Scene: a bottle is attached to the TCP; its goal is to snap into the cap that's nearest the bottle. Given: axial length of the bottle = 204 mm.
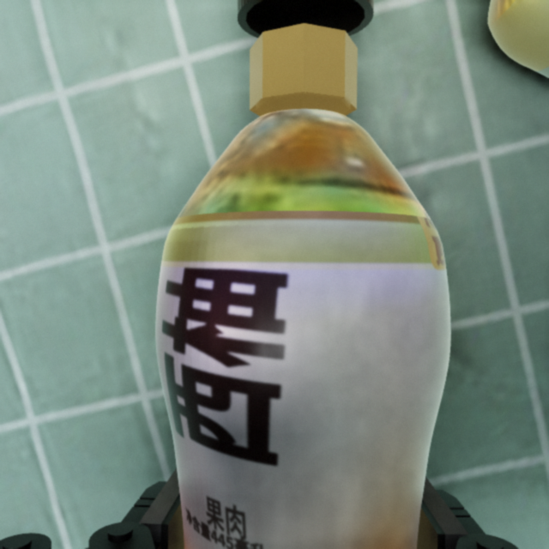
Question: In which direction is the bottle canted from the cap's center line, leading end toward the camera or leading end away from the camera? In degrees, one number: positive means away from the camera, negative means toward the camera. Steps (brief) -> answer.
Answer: If it were straight, the bottle would be seen about 71° from end-on
It's seen about 67° from end-on
Its back end leans 71 - 67 = 4° toward the camera, so its leading end points away from the camera
Final answer: +4
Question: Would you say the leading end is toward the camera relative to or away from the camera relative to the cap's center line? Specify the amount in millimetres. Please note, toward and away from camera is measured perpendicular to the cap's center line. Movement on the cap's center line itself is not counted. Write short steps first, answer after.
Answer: Leading end at [303, 48], cap at [305, 19]
Gap along the axis ≈ 4.8 mm
Pushed straight in, it lands at [303, 27]
Its miss has a component of 8.3 px away from the camera
Scale that way ≈ 1.79 px/mm
Offset = 8.3 / 1.79 = 4.6 mm
Final answer: Away, 4.6 mm
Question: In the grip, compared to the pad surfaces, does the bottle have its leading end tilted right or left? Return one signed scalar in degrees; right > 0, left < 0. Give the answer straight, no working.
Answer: 0
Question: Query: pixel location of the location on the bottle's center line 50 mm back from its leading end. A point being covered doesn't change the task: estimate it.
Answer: [301, 258]
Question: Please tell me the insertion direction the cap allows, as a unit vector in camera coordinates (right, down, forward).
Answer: [-0.01, -1.00, -0.09]
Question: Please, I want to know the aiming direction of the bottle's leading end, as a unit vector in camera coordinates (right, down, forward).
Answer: [0.01, -1.00, -0.03]
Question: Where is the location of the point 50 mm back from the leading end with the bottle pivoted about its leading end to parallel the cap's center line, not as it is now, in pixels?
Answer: [304, 258]
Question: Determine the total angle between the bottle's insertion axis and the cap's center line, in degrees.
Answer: 4°
